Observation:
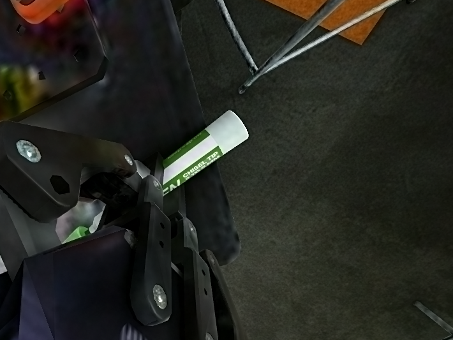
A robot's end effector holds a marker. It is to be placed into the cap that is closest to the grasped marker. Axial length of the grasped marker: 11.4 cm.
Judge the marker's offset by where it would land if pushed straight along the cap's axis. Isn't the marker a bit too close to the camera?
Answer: Yes

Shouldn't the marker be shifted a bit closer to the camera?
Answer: No

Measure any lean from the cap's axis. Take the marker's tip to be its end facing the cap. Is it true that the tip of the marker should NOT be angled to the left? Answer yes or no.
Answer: yes

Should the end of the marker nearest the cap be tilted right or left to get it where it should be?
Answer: right

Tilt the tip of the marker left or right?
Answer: Right
